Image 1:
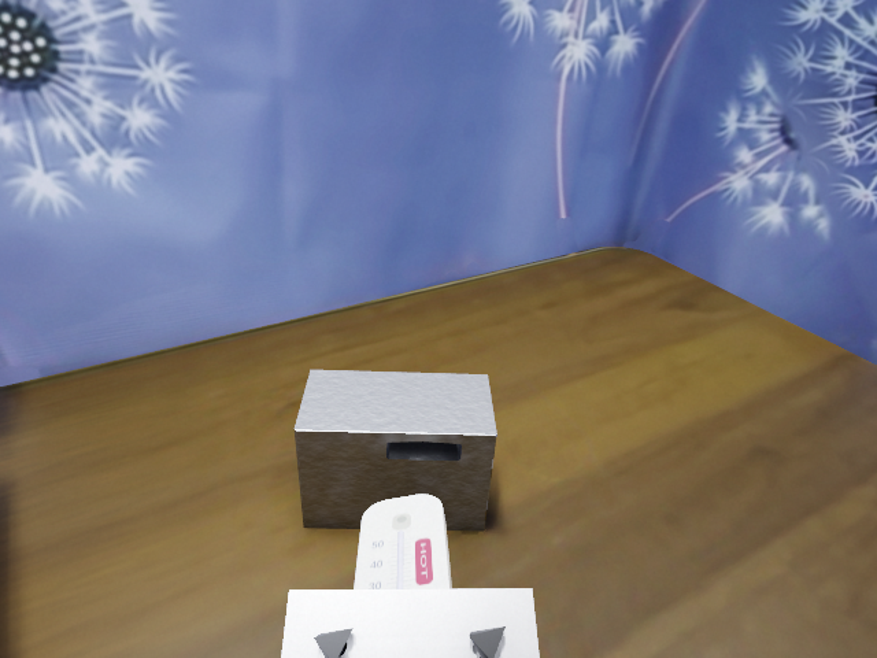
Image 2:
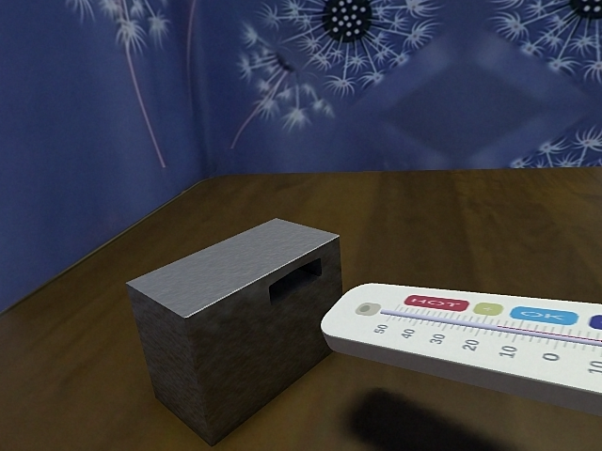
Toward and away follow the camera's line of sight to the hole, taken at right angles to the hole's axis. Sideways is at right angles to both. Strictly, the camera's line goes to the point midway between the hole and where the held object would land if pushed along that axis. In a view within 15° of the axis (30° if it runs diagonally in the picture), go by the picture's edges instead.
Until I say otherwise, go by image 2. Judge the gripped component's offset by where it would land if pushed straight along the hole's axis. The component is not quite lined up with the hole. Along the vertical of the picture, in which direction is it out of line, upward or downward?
Downward
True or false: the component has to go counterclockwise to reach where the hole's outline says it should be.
False.
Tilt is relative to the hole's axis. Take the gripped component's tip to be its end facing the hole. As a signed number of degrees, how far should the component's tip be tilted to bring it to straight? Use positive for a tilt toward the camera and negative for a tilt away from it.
+7°
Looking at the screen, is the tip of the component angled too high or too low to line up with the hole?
Too low
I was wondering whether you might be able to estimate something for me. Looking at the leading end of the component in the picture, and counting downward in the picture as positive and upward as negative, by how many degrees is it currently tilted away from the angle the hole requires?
+10°
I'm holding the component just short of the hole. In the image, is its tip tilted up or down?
Down
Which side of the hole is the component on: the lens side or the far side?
the lens side
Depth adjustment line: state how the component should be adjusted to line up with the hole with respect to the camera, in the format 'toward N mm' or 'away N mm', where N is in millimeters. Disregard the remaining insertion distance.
away 4.9 mm
